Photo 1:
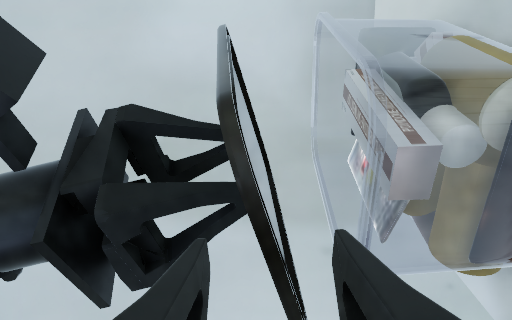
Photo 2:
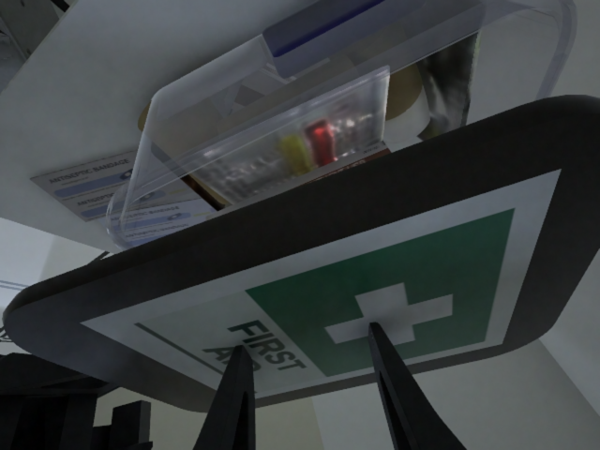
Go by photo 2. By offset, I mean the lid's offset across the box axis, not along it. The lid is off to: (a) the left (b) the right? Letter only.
a

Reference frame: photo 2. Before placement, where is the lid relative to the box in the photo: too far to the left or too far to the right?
It's too far to the left.

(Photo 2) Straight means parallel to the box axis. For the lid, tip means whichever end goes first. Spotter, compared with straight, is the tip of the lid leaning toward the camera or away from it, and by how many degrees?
Away from the camera, 13°

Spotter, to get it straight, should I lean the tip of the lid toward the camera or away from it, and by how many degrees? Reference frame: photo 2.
Toward the camera, 13°

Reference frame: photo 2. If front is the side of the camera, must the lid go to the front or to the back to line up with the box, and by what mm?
To the front, 1.3 mm.

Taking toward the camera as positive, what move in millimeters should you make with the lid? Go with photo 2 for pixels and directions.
1.3 mm

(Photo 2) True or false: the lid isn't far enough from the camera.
False

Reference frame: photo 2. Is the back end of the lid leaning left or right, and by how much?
Left, 7°

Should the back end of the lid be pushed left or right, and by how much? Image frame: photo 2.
Right, 7°
